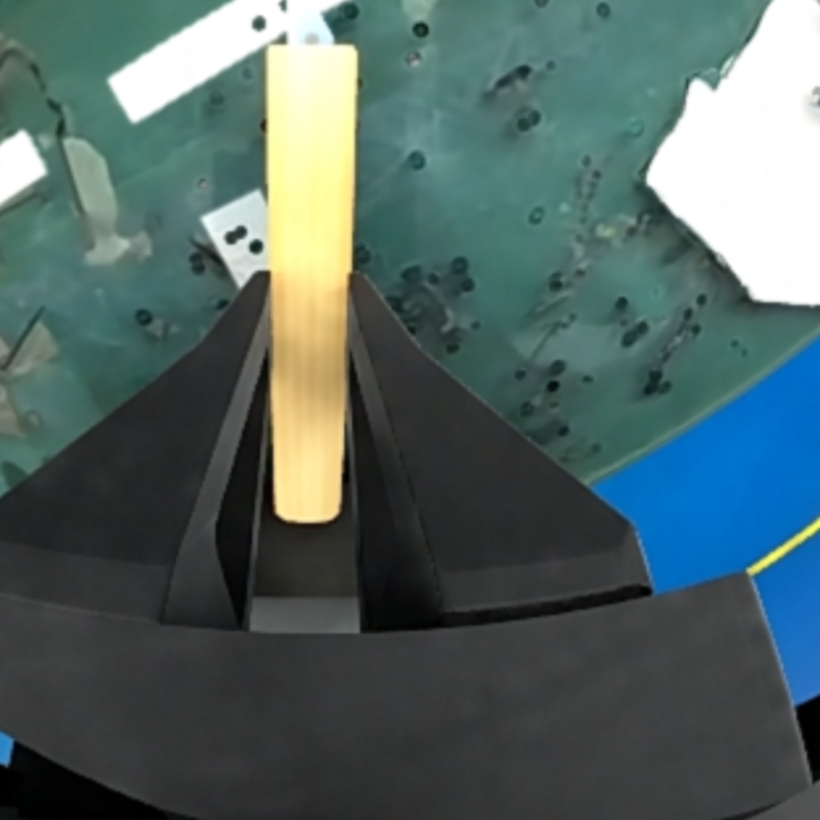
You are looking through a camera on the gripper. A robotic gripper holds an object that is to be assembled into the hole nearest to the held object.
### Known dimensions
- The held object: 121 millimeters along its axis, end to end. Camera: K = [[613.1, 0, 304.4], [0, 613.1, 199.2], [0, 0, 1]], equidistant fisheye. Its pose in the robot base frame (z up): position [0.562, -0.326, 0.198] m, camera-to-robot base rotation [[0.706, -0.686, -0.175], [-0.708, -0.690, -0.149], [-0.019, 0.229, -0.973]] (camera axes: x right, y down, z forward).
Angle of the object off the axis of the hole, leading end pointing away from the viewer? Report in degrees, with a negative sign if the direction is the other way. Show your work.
Leading end at [307, 515]
50 mm back along its center line: [309, 329]
If it were straight, that would be at [303, 376]
The difference has a component of 54.8 px away from the viewer
At about 3.89 px/mm, that's 54.8 / 3.89 = 14.1 mm
Its back end leans asin(14.1 / 50) = 16° that way, so its leading end points toward the viewer
Final answer: -16

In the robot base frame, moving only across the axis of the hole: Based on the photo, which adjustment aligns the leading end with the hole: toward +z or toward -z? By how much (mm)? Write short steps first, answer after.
Move to the right ≈ 0.1 mm, along [0.72, -0.69, -0.03]
Move away from the viewer ≈ 2.2 mm, along [0.20, 0.25, -0.95]
z: 0.1 × -0.03 + 2.2 × -0.95 = -2.1 mm
Final answer: -z, 2.1 mm

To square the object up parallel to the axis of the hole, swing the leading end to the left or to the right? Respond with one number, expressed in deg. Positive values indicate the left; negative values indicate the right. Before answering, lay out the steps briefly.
Leading end at [307, 515]
50 mm back along its center line: [309, 329]
If it were straight, that would be at [303, 376]
The difference has a component of 7.6 px to the right
At about 5.47 px/mm, that's 7.6 / 5.47 = 1.4 mm
Its back end leans asin(1.4 / 50) = 2° that way, so its leading end points to the left
Final answer: -2

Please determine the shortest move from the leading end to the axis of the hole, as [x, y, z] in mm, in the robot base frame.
[0.5, 0.5, -2.1]

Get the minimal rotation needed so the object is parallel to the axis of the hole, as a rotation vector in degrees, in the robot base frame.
[12, -12, 1]

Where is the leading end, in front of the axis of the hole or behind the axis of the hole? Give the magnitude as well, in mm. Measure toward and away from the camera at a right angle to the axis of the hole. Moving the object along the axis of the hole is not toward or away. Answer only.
in front, 2.2 mm

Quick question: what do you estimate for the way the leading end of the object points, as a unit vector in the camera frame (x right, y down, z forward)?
[-0.01, 0.96, 0.26]

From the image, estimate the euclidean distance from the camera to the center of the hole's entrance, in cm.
15.2 cm

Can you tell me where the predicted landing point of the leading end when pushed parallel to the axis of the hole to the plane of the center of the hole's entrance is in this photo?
[307, 520]
